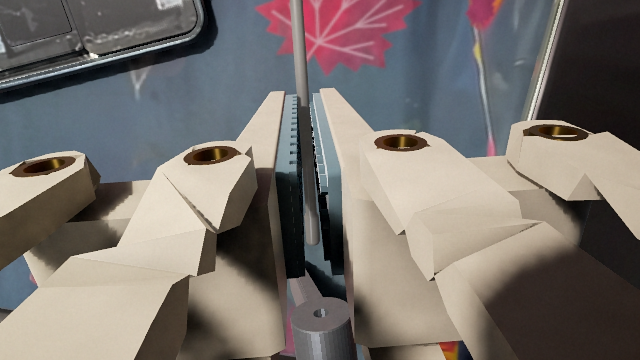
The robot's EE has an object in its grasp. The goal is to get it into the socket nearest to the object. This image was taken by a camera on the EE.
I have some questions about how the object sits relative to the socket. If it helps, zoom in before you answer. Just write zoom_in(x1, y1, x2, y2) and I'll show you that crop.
zoom_in(230, 130, 460, 360)
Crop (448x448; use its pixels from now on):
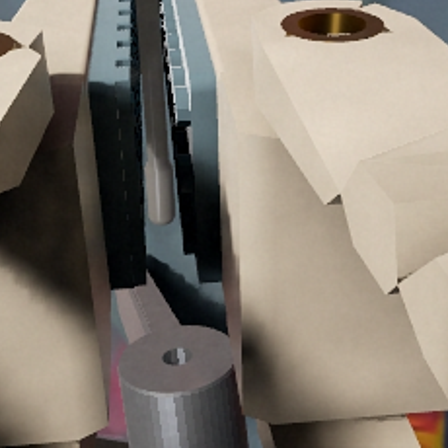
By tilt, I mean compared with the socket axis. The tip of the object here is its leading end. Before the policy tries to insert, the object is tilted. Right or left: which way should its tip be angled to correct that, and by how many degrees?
Right, 3 degrees
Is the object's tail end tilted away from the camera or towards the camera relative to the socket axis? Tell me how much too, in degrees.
5 degrees towards
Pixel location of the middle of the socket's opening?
x=177, y=356
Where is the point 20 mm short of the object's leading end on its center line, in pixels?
x=154, y=98
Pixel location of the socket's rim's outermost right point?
x=192, y=354
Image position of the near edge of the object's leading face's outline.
x=163, y=226
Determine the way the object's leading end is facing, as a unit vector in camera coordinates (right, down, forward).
[0.06, 0.96, 0.28]
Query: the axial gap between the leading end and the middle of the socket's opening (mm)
23.7
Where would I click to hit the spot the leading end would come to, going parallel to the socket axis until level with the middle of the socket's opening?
x=180, y=356
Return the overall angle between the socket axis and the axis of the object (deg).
6
